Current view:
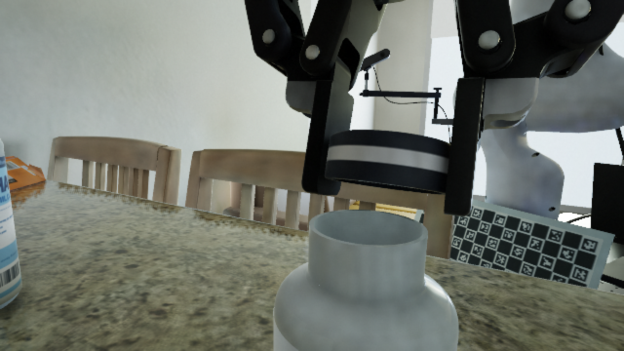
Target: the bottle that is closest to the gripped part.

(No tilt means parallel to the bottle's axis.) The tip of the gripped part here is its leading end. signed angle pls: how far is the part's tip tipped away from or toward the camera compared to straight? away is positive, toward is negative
-13.1°

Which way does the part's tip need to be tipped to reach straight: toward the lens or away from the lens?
Away from the lens, by 13.1°.

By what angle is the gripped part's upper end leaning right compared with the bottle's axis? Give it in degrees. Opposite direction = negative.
4.3

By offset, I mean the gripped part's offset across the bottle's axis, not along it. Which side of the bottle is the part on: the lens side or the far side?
the far side

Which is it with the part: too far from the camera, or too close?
Too far from the camera, 19 mm.

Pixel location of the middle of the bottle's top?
(367, 225)

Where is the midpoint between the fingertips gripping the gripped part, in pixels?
(383, 204)

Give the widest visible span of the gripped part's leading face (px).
128

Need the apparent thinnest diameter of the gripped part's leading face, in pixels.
5

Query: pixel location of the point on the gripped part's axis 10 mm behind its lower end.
(389, 155)

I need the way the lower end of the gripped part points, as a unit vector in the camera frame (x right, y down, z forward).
[-0.14, 0.99, -0.04]

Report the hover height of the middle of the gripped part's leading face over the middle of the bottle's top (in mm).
7

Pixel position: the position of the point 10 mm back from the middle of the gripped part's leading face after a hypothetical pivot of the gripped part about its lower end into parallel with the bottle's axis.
(387, 155)

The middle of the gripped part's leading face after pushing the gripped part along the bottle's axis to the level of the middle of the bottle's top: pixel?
(383, 208)
